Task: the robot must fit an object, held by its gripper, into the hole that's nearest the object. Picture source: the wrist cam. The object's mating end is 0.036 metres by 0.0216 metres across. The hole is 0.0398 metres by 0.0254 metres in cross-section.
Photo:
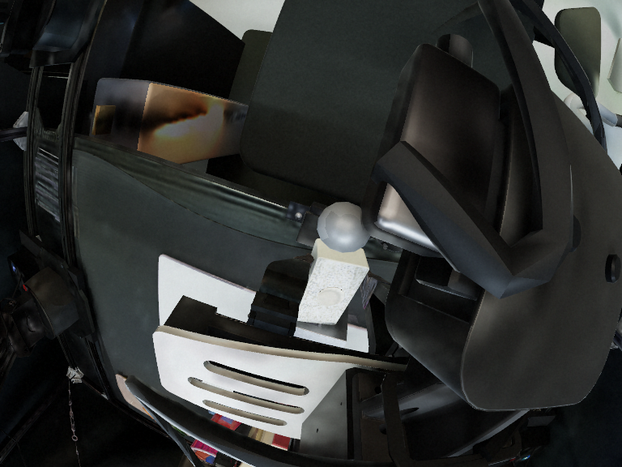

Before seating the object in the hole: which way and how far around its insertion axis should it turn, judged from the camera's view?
clockwise 14°

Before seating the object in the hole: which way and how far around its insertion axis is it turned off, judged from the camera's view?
counterclockwise 14°

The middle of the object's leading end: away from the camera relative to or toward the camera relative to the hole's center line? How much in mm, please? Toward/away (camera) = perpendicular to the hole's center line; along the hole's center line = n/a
Toward, 1.5 mm

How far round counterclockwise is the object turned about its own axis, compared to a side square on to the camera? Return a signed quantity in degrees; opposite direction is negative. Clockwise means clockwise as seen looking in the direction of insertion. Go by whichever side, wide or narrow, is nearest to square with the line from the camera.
21

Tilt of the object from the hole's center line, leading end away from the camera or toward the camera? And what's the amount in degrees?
Away, 12°

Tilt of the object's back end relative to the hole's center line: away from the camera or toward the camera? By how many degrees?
Toward, 12°

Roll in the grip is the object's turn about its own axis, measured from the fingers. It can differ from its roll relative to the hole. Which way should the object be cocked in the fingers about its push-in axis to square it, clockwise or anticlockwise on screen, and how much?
clockwise, 9°

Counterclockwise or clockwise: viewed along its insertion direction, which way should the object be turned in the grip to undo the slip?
It should be turned clockwise in the grip.
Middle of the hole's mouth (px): [300, 311]
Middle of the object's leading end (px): [314, 313]
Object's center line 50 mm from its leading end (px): [332, 272]
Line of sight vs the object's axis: 41°
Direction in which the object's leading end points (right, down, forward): [-0.26, 0.80, 0.55]
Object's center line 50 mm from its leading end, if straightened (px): [331, 263]
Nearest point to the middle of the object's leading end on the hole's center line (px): [301, 308]
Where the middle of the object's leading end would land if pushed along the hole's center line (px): [313, 316]
